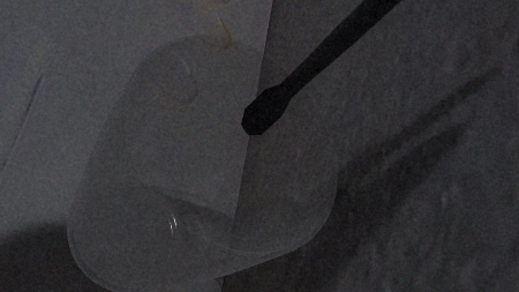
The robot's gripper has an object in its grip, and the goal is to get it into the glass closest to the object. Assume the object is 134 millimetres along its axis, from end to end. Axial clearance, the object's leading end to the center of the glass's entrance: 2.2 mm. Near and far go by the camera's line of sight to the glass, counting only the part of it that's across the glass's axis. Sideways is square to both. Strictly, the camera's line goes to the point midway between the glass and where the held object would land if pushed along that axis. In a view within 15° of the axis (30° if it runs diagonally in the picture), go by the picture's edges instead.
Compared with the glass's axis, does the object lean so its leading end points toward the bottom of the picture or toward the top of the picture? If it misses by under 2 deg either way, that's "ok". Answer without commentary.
ok
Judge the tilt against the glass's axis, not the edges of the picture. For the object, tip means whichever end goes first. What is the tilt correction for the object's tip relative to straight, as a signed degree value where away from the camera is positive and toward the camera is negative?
+8°
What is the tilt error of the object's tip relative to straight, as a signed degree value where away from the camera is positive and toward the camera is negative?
-8°
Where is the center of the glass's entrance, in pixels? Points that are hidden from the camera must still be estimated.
(243, 136)
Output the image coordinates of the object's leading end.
(244, 129)
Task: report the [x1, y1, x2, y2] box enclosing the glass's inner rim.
[128, 38, 335, 252]
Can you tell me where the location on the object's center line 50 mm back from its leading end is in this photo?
(377, 5)
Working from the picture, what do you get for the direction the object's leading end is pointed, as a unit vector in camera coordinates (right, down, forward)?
[-0.56, 0.49, 0.67]
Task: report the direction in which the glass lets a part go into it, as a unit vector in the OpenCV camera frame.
[-0.50, 0.41, 0.76]
